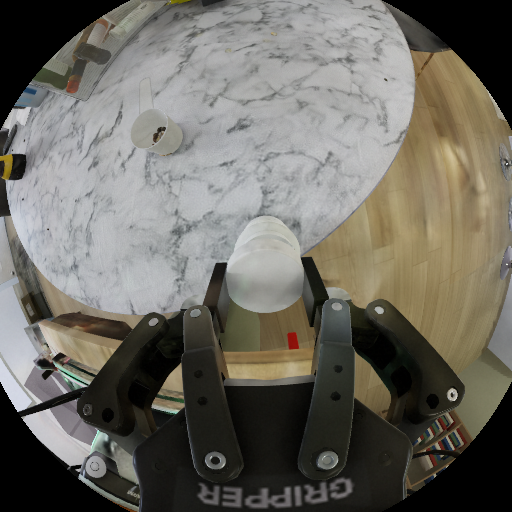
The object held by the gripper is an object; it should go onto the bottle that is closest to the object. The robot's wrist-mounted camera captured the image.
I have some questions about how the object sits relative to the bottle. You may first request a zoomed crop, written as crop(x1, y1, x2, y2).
crop(190, 220, 320, 350)
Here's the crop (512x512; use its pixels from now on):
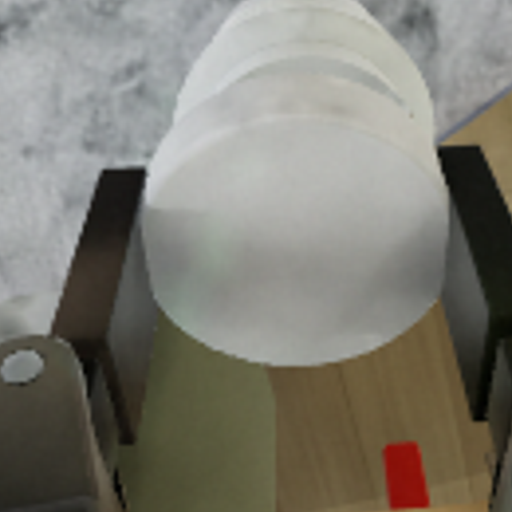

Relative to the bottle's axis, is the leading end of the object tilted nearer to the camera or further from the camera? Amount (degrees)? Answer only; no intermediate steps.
15.2 degrees nearer

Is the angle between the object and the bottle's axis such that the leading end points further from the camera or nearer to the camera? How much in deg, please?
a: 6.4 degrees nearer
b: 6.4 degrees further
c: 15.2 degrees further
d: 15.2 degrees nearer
d

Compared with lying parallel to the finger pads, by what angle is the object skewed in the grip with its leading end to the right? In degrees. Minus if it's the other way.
0.8

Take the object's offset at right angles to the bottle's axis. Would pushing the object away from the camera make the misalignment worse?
Yes

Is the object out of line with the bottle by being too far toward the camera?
No
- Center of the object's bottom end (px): (295, 207)
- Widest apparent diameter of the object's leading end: 298 px
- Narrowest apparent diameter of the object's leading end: 242 px
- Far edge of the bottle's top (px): (313, 284)
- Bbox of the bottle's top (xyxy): [189, 57, 426, 282]
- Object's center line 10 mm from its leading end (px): (296, 247)
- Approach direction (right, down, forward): [0.03, -0.27, 0.96]
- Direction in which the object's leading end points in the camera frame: [0.02, -0.52, 0.86]
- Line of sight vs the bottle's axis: 18.4 degrees
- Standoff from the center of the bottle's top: 11 mm
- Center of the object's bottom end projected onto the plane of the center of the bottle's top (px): (295, 185)
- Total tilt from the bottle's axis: 15.2 degrees
